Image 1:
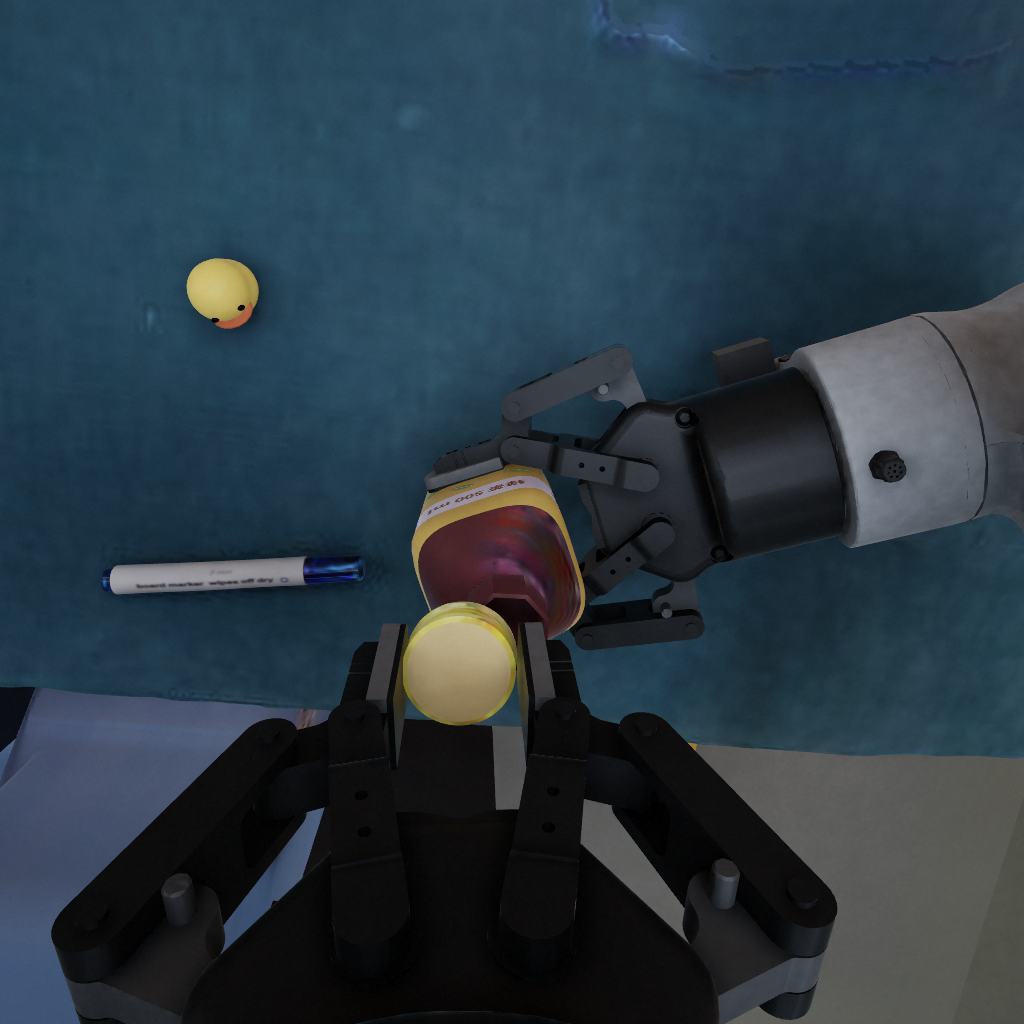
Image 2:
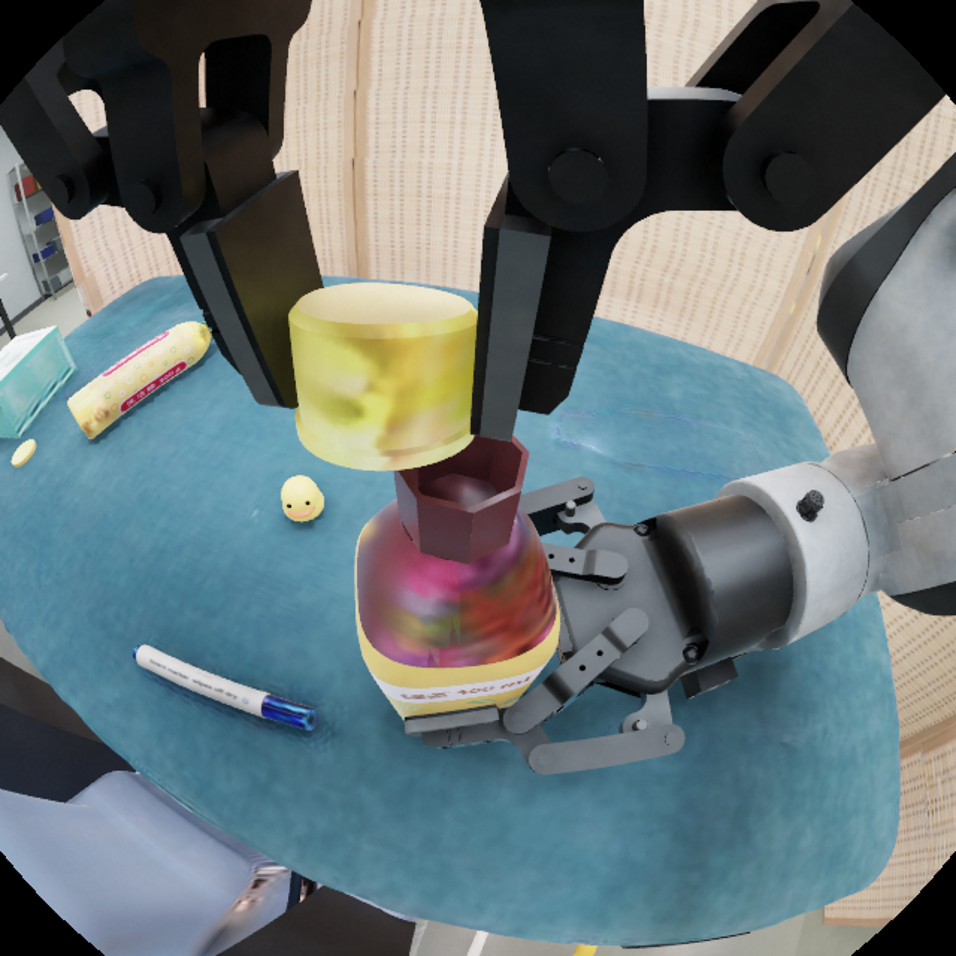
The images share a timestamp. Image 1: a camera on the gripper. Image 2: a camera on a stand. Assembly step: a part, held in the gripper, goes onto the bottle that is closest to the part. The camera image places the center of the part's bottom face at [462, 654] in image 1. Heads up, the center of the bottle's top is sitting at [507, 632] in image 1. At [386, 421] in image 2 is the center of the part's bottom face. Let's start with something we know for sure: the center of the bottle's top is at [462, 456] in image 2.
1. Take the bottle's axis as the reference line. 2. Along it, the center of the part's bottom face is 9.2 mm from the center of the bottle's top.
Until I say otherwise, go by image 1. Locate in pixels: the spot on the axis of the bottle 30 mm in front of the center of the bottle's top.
[512, 675]
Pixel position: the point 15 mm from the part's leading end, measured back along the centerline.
[461, 665]
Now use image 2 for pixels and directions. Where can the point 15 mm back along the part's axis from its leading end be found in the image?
[386, 344]
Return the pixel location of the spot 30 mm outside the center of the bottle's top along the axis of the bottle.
[471, 321]
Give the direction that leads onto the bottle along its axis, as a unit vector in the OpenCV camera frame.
[-0.07, 0.66, 0.75]
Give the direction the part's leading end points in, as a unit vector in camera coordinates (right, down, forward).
[-0.10, 0.80, 0.59]
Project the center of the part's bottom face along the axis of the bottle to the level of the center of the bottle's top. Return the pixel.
[390, 456]
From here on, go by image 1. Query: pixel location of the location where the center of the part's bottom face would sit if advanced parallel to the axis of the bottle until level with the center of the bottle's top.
[462, 642]
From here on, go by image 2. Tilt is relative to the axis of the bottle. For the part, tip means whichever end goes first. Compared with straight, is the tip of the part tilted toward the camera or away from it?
The tip is tilted 12° toward the camera.
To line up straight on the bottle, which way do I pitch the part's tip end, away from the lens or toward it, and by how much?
Away from the lens, 12°
